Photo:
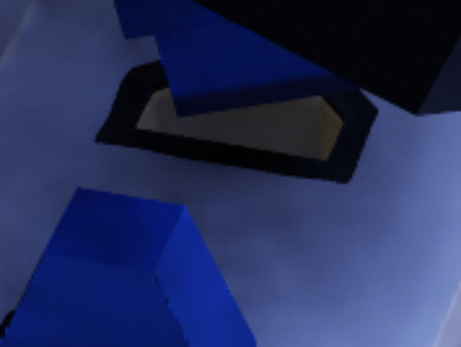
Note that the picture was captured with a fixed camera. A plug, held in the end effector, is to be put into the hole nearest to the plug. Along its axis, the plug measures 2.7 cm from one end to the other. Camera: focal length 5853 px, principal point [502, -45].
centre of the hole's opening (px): [246, 112]
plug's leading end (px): [271, 79]
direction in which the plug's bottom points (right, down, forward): [0.20, 0.82, 0.53]
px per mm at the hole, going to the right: 11.0
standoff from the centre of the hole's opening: 5 mm
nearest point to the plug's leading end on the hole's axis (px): [244, 68]
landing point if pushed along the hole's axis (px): [272, 123]
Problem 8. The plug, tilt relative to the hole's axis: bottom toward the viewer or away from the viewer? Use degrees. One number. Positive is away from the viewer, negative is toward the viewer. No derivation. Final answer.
-5
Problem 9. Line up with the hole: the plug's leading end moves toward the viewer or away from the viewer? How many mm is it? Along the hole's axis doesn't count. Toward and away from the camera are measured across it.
away, 2 mm
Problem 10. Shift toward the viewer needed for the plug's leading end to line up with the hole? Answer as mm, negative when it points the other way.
-2
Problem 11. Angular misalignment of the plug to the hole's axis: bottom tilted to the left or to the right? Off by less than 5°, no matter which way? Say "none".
right
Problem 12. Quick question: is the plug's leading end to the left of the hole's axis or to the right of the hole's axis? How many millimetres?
right, 2 mm
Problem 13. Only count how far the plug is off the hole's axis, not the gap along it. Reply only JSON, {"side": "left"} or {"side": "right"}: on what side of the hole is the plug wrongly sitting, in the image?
{"side": "right"}
